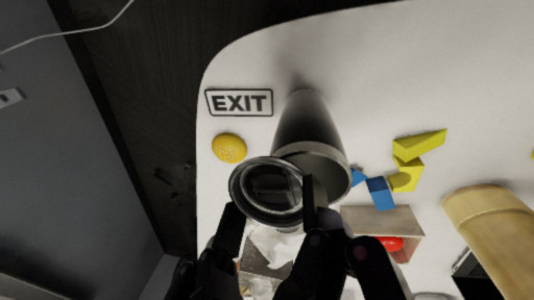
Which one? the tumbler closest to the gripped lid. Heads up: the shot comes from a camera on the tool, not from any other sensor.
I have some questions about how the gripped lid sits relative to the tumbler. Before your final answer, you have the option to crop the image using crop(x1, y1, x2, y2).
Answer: crop(180, 60, 410, 290)
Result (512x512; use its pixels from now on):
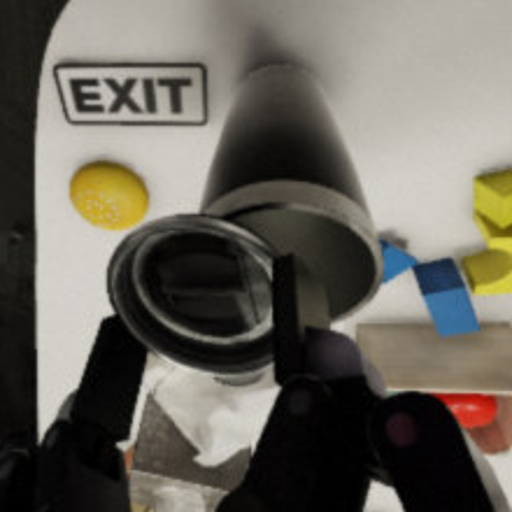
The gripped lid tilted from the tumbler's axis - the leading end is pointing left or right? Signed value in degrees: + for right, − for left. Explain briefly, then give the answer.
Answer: Leading end at (207, 285)
10 mm back along its center line: (200, 304)
If it were straight, that would be at (203, 308)
The difference has a component of 3.2 px left
At about 2.84 px/mm, that's 3.2 / 2.84 = 1.1 mm
Its rear end leans asin(1.1 / 10) = 6° that way, so its leading end points right
So: 6
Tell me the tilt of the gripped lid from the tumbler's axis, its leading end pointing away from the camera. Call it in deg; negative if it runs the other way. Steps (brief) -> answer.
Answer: Leading end at (207, 285)
10 mm back along its center line: (200, 304)
If it were straight, that would be at (203, 308)
The difference has a component of 3.0 px toward the camera
At about 1.72 px/mm, that's 3.0 / 1.72 = 1.7 mm
Its rear end leans asin(1.7 / 10) = 10° that way, so its leading end points away from the camera
So: 10
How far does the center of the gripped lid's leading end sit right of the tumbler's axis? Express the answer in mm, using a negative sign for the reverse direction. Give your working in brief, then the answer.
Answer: Leading end at (207, 285), tumbler at (281, 275)
Gap along the axis ≈ 7.2 mm
Pushed straight in, it lands at (209, 270)
Its miss has a component of 72.4 px left
Scale that way ≈ 2.66 px/mm
Offset = 72.4 / 2.66 = 27.2 mm
So: -27.2
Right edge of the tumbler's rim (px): (374, 283)
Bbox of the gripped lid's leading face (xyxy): [127, 210, 296, 347]
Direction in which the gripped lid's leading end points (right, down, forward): [0.27, -0.47, 0.84]
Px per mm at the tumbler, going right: 2.7
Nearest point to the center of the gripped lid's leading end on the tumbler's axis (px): (282, 291)
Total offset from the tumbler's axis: 27.2 mm
